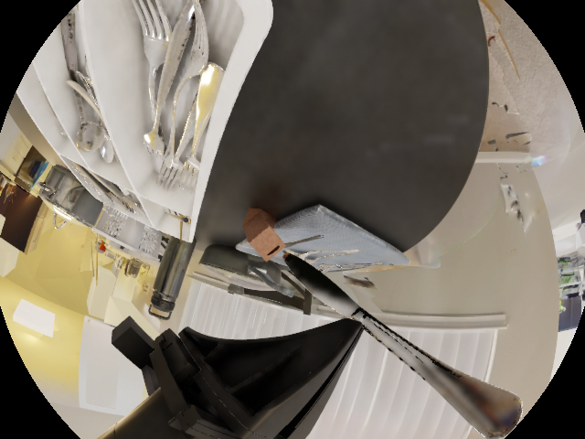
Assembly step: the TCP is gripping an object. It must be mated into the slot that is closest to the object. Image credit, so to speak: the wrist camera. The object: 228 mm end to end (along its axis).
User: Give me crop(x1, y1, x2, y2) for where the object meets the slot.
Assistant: crop(240, 210, 340, 310)
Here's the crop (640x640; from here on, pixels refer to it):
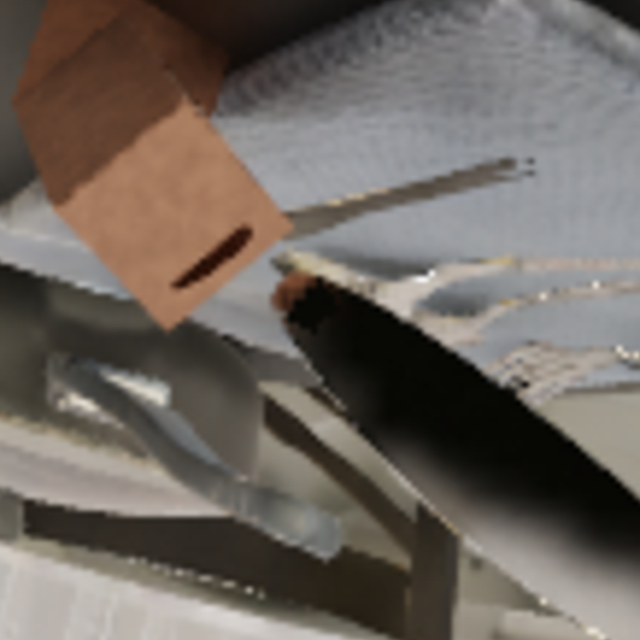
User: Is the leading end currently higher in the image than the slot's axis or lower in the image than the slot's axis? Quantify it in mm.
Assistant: Higher, 9.5 mm
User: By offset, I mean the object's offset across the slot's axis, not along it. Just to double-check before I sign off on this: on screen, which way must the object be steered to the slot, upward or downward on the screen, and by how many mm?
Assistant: Downward, 9.5 mm
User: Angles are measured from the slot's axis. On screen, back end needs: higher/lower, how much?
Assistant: Lower, 4°
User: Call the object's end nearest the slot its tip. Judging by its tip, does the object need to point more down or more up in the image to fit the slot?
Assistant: up
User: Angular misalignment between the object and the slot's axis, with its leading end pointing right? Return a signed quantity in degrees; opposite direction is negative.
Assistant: -6
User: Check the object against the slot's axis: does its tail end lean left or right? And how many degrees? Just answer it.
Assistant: Right, 6 degrees
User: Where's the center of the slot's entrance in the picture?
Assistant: (213, 261)
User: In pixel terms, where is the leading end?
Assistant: (281, 281)
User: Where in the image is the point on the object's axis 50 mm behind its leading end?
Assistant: (434, 411)
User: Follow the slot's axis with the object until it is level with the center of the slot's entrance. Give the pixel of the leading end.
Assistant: (231, 211)
